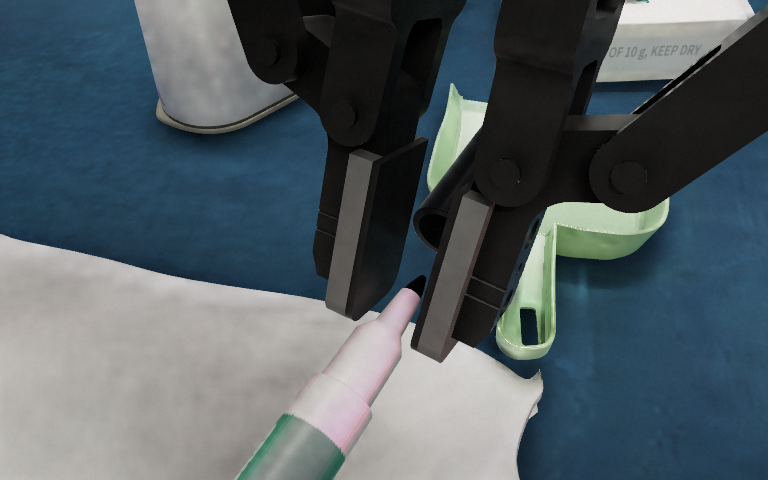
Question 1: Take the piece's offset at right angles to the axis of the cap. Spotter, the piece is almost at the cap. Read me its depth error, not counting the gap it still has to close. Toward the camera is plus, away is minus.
-6.0 mm
